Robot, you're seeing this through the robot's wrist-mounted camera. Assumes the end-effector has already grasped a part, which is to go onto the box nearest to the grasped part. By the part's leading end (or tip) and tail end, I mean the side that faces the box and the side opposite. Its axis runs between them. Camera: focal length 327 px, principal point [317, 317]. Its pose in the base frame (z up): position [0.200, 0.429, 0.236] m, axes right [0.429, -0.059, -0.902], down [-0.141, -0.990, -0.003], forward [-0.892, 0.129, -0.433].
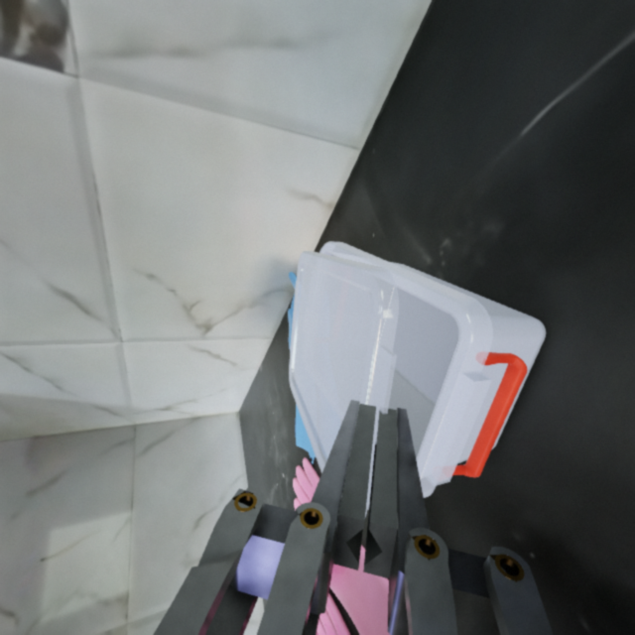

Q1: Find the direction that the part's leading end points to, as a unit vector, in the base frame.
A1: [0.18, -0.06, -0.98]

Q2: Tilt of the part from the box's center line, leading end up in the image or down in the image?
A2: Down

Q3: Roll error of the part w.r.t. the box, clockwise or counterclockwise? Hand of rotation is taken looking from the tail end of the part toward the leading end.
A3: Counterclockwise

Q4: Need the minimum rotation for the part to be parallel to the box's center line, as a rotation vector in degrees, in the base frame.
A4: [4, 10, 0]

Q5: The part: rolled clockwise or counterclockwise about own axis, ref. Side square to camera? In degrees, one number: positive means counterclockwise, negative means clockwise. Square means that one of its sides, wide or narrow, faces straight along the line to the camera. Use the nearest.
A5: -19.5

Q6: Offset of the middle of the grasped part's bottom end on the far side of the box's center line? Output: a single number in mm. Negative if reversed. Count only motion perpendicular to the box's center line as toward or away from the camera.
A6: -0.9

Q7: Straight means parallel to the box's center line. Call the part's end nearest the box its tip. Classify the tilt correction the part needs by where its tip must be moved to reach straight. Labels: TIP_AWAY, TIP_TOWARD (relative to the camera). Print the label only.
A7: TIP_AWAY

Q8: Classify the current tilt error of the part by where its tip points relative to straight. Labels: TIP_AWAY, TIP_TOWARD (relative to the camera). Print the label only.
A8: TIP_TOWARD

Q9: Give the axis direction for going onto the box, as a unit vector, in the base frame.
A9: [0.00, 0.00, -1.00]
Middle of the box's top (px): [355, 347]
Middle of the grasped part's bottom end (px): [326, 351]
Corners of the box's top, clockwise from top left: [317, 236], [499, 319], [417, 528], [296, 358]
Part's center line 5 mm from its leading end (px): [319, 351]
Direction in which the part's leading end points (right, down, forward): [0.97, 0.04, 0.26]
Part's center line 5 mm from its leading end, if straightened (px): [320, 351]
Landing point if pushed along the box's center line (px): [355, 349]
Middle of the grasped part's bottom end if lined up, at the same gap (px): [325, 348]
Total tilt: 10.9 degrees
